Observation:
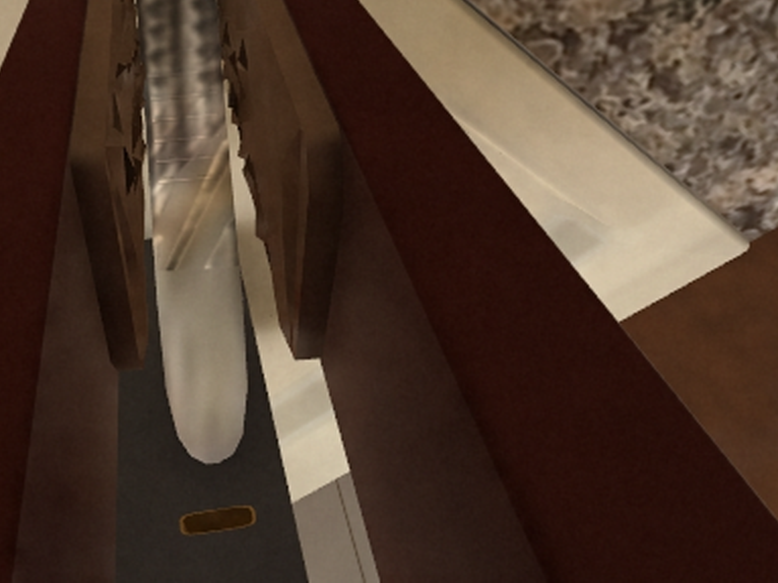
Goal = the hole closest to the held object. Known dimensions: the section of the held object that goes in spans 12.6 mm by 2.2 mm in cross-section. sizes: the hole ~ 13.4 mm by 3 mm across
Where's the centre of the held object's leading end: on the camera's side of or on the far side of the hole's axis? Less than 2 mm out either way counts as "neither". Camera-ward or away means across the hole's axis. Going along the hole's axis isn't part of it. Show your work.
Leading end at (212, 459), hole at (217, 520)
Gap along the axis ≈ 29.5 mm
Pushed straight in, it lands at (235, 532)
Its miss has a component of 19.0 px towards the camera
Scale that way ≈ 6.67 px/mm
Offset = 19.0 / 6.67 = 2.8 mm
So: camera's side
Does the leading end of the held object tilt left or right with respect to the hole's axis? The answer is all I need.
left
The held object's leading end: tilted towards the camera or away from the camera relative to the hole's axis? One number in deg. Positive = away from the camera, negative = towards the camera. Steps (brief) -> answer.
If it were straight, the held object would be seen about 23° from end-on
It's seen about 33° from end-on
Its rear end leans 33 - 23 = 10° away from the camera, so its leading end points towards the camera
So: -10
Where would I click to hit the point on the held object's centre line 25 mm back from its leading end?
(203, 343)
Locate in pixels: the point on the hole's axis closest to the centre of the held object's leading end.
(192, 447)
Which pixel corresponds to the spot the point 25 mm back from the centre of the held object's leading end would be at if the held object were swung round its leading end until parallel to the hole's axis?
(186, 378)
